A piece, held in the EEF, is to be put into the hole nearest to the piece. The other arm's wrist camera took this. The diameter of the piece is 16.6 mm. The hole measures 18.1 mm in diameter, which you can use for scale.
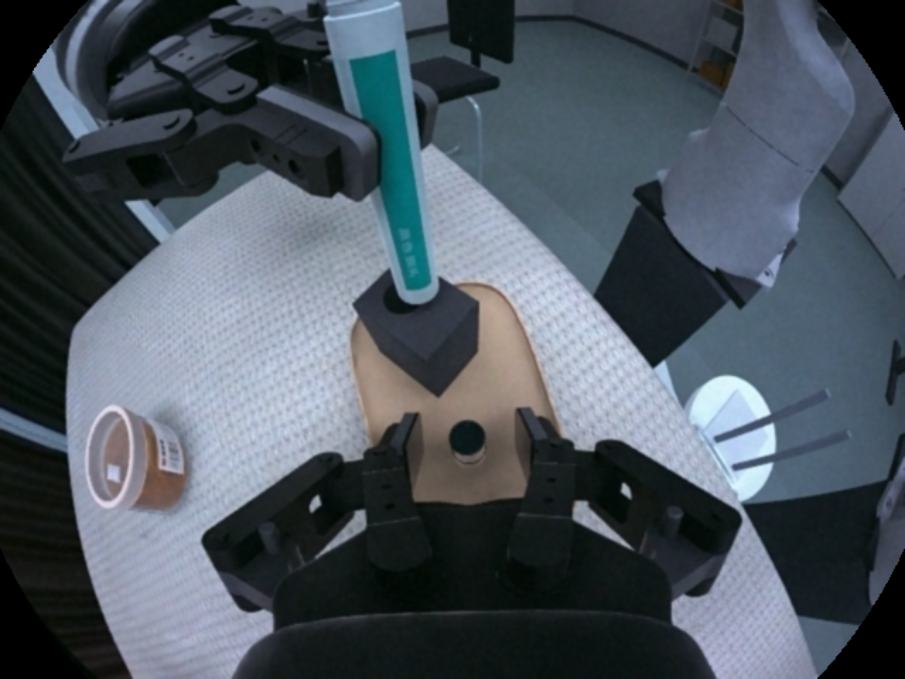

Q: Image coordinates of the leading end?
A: (418, 287)
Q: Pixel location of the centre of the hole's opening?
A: (403, 296)
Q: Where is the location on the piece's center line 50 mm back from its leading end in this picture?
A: (396, 189)
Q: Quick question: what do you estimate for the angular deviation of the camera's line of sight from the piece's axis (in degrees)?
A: 36°
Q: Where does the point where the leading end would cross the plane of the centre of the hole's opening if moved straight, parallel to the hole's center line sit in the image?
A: (422, 303)
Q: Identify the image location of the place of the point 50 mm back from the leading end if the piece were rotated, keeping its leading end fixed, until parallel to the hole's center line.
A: (394, 190)
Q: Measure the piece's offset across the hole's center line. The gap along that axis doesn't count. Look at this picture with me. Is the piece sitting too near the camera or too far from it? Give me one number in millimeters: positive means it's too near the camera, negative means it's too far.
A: +6 mm
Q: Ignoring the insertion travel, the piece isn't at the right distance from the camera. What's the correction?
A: Move it farther from the camera.
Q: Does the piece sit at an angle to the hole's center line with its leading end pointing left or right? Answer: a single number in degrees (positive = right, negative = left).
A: -1
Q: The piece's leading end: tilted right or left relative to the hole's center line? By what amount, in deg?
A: Left, 1°
